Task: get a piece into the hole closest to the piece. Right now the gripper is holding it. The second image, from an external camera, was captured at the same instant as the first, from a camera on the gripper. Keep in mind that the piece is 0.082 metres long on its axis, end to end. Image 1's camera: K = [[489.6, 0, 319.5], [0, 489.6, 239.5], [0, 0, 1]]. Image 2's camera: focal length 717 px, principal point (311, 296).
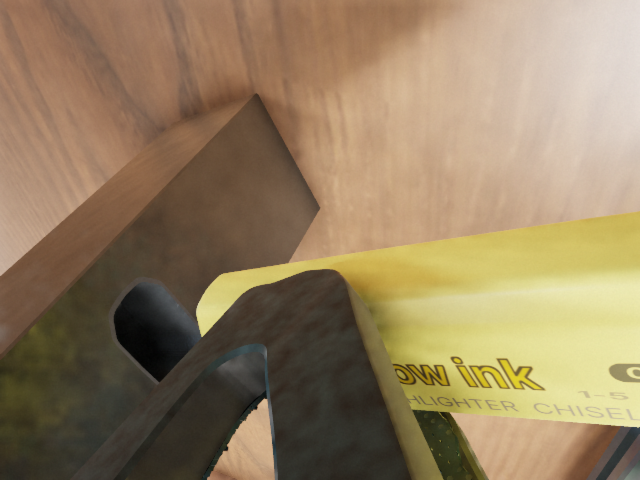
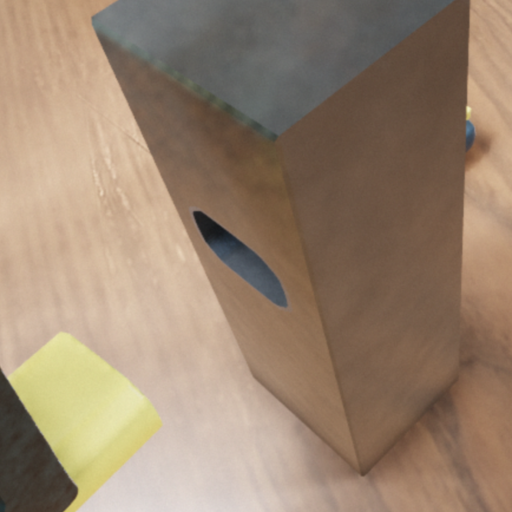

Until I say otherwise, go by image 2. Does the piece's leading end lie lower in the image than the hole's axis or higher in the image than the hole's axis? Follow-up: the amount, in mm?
Lower, 1.7 mm

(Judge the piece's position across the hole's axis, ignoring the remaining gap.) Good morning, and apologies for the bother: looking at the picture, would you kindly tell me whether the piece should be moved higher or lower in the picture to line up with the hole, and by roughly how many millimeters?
Higher, by 1.7 mm

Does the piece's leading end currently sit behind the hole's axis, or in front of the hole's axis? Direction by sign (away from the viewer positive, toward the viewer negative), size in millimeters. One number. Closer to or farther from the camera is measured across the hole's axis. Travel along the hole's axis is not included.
-7.0

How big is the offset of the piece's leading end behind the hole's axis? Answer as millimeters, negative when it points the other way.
-7.0

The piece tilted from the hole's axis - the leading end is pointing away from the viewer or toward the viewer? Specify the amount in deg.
Away, 8°

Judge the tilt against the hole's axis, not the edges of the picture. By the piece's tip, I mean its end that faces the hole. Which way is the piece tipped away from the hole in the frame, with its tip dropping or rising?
rising

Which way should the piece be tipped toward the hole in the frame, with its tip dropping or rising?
dropping
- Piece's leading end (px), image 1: (250, 336)
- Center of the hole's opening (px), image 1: (163, 336)
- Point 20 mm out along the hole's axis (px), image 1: (229, 336)
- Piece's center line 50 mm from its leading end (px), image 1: (557, 327)
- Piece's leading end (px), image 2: (111, 377)
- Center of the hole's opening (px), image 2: (239, 258)
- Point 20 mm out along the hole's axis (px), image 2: (156, 326)
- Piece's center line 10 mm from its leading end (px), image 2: (64, 420)
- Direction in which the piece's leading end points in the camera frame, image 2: [0.63, -0.64, 0.43]
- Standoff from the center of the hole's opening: 32.0 mm
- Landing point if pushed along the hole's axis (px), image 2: (253, 259)
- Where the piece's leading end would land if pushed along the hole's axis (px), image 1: (135, 336)
